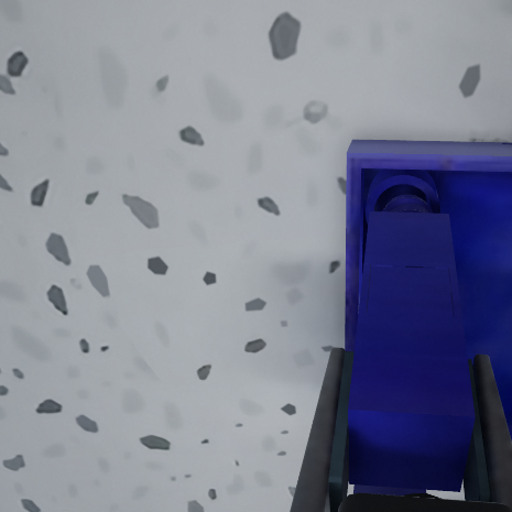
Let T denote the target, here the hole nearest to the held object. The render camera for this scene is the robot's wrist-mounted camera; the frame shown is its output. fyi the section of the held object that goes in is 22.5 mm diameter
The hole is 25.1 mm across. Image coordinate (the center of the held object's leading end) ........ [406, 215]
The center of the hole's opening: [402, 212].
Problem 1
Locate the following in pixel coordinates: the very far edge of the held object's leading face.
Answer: [407, 236]

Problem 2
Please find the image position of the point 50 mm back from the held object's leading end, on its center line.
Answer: [407, 282]

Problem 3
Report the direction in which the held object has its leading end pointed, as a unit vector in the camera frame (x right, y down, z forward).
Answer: [0.09, -0.61, 0.79]

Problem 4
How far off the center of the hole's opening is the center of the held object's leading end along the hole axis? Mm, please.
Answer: 4.8 mm

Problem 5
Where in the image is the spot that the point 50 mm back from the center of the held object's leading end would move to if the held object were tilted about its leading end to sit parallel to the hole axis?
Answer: [408, 258]

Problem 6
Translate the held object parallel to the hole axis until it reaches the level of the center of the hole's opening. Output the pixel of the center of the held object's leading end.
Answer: [406, 212]

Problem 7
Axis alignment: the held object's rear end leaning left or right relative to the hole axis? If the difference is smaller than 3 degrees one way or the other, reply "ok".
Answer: ok

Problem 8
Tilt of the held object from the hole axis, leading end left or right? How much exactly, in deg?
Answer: Right, 1 degree

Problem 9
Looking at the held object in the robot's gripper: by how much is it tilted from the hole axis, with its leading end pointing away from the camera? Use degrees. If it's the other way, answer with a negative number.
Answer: -11
